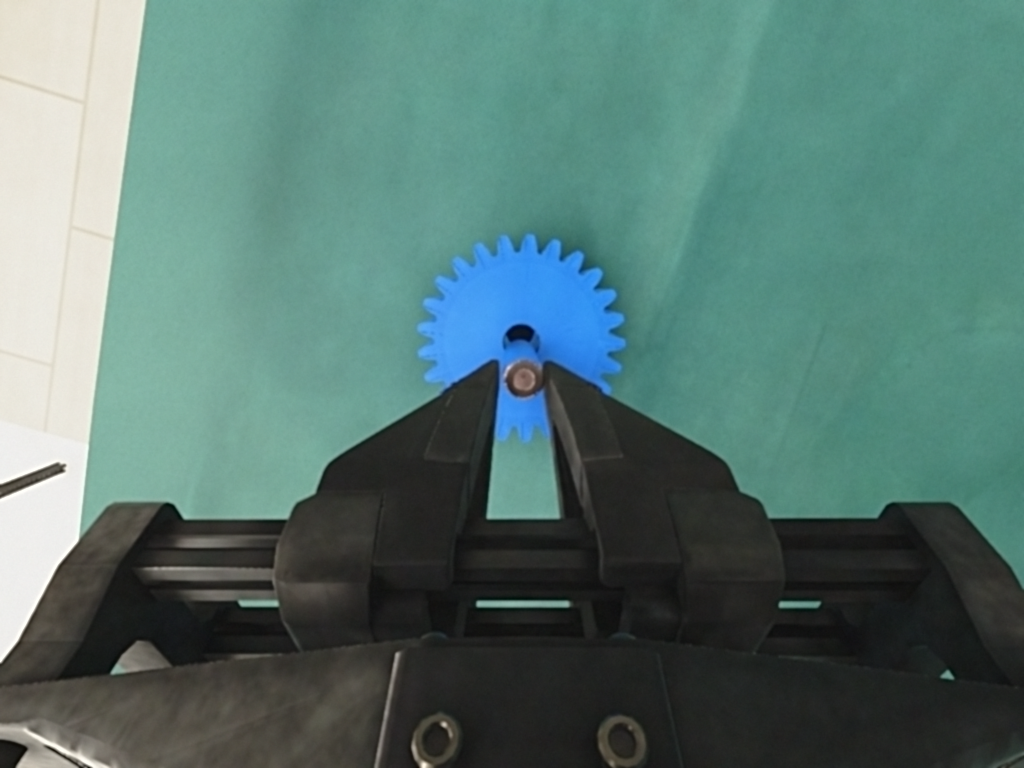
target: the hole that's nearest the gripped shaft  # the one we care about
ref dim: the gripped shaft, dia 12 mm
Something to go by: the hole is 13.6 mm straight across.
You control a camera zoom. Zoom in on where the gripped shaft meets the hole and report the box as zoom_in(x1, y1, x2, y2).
zoom_in(460, 280, 570, 390)
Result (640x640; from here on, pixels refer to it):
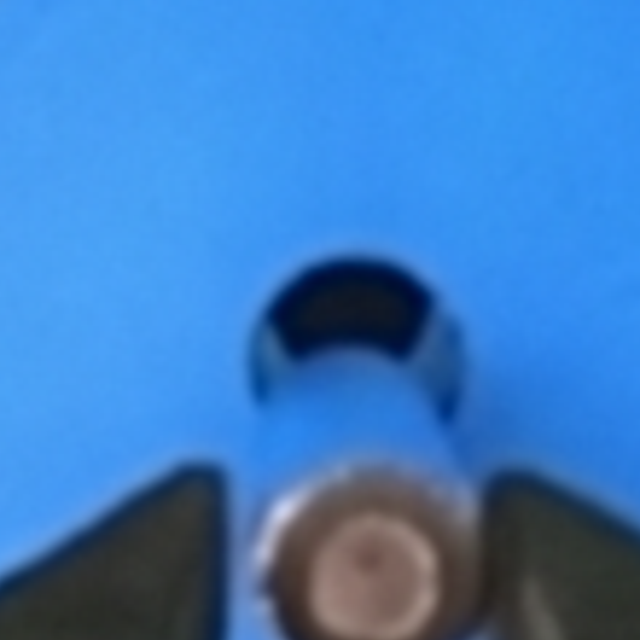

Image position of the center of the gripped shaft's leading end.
x=346, y=436

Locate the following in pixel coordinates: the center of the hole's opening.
x=357, y=362

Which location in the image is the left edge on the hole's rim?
x=255, y=362

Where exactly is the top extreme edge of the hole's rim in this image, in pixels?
x=358, y=259

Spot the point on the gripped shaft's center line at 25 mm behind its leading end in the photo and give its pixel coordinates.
x=357, y=497

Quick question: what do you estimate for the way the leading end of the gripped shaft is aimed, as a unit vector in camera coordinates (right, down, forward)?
[-0.01, -0.20, 0.98]

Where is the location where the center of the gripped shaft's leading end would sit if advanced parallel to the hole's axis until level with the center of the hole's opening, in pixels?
x=346, y=432

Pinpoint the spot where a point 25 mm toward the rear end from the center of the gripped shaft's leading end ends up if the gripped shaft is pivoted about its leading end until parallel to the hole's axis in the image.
x=352, y=494

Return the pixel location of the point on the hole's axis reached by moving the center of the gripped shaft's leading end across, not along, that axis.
x=358, y=365

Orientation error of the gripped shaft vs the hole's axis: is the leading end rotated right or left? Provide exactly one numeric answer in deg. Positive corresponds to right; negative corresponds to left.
-1

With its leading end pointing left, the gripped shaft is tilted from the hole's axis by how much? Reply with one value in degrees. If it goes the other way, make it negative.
1

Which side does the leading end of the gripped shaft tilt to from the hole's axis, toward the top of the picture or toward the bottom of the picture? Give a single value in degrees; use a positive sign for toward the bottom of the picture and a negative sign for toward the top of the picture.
0

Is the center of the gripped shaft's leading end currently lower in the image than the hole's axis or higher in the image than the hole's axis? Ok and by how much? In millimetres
4.7 mm lower

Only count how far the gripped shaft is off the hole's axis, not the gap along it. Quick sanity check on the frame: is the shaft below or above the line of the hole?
Below

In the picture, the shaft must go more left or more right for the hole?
More right

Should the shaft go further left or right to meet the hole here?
right
